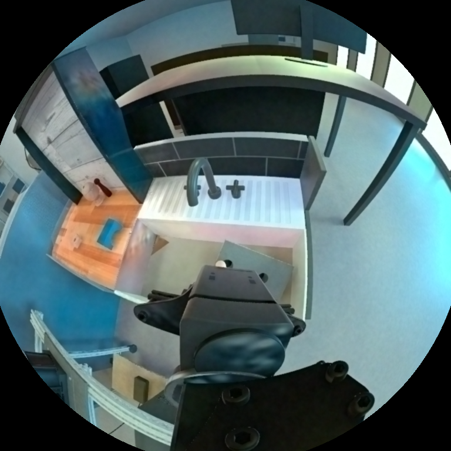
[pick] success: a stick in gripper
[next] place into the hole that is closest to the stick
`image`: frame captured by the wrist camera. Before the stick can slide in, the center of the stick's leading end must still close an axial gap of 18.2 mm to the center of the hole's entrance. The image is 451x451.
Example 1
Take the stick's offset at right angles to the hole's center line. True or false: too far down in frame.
False
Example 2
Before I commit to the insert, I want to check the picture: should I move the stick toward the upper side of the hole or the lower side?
Move it toward the lower side in the picture.
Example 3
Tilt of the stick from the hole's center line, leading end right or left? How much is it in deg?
Unclear from this view: probably between 34.0° left and 4.0° right. A closer look or another angle would help.
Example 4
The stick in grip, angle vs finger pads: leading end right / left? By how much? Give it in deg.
Hard to tell from this view: somewhere between 5.0° left and 31.0° right. A closer look or another angle would help.
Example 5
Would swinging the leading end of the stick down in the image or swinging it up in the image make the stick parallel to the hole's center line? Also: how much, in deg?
Can't tell exactly from this view: probably between 31.0° up and 8.0° down. I'd look again from closer, or from another side.
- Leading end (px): (220, 265)
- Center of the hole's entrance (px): (227, 265)
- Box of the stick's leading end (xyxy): [215, 260, 225, 270]
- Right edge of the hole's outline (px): (233, 265)
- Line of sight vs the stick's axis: 10.3°
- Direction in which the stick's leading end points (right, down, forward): [-0.05, 0.06, 1.00]
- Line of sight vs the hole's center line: 11.6°
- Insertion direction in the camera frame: [-0.03, 0.04, 1.00]
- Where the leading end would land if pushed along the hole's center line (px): (220, 263)
